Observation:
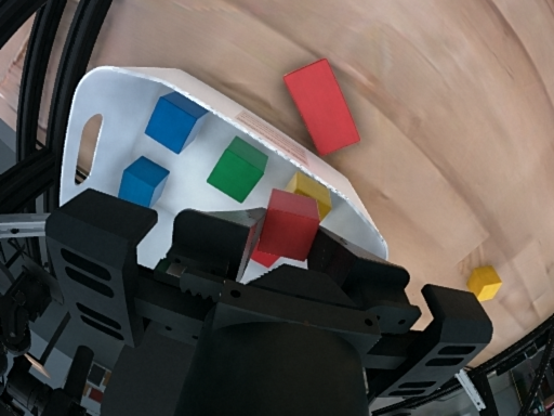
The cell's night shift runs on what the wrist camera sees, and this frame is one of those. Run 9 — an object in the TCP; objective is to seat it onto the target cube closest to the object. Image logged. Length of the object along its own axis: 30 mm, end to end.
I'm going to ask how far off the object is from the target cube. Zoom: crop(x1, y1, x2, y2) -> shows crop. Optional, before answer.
crop(220, 150, 370, 300)
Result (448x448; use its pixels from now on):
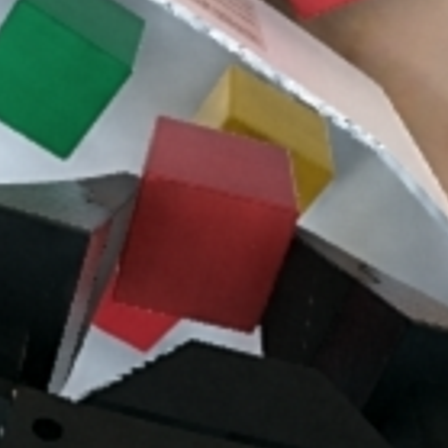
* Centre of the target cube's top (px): (249, 192)
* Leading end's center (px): (206, 189)
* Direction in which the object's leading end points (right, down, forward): [0.06, -0.44, 0.90]
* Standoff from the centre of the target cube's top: 9 mm
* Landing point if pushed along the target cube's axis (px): (207, 167)
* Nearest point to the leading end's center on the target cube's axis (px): (249, 214)
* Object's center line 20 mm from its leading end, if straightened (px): (201, 244)
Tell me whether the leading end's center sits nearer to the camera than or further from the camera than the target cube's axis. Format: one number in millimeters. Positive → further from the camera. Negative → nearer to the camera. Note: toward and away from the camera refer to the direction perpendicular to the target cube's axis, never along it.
-7
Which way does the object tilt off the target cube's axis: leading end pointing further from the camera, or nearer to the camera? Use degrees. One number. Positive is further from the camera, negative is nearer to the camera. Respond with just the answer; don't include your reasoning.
7.1
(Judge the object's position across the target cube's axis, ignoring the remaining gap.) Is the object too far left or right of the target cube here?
left
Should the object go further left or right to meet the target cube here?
right
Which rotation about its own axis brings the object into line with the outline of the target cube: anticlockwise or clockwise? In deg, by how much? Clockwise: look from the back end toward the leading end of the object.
16.4° clockwise
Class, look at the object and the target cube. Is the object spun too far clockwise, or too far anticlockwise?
anticlockwise
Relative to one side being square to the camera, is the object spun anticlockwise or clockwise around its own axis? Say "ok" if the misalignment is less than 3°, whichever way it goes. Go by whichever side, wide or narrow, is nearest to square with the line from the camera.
Clockwise
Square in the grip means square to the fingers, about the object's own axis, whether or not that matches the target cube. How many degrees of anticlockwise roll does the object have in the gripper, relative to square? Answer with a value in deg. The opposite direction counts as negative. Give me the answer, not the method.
1.9
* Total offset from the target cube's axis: 12 mm
